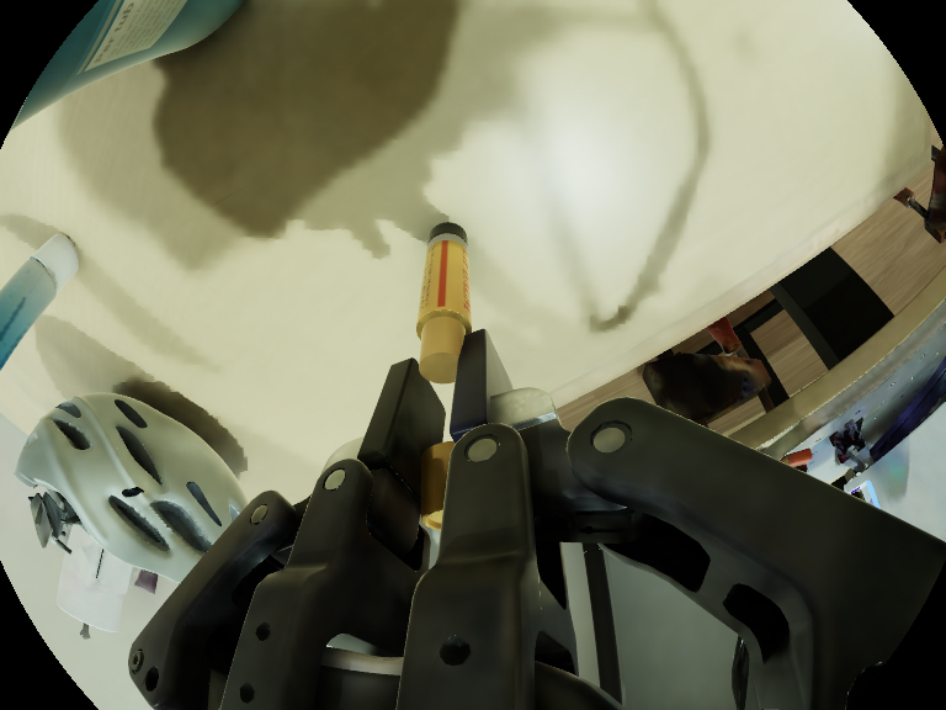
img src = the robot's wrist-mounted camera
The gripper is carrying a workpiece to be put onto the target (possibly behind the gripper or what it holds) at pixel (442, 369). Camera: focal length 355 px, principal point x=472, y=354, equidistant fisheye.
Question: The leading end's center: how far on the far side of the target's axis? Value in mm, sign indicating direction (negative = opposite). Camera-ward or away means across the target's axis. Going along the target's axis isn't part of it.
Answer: +7.9

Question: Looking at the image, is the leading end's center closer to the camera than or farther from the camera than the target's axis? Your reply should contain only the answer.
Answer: Farther

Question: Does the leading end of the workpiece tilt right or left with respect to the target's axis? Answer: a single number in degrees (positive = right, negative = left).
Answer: -2.1

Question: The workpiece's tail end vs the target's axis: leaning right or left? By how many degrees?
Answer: Right, 2.1°

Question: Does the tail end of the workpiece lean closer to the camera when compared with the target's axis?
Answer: Yes

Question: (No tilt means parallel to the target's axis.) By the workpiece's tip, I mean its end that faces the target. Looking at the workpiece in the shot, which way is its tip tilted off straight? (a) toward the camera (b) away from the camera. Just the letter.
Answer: b
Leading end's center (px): x=455, y=457
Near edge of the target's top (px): x=442, y=352
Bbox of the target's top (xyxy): [419, 352, 466, 383]
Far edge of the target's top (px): x=442, y=384
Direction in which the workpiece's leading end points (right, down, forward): [-0.07, -0.68, 0.73]
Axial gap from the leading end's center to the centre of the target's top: 19.7 mm
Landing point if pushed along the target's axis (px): x=454, y=389
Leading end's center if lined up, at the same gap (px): x=441, y=440
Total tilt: 4.6°
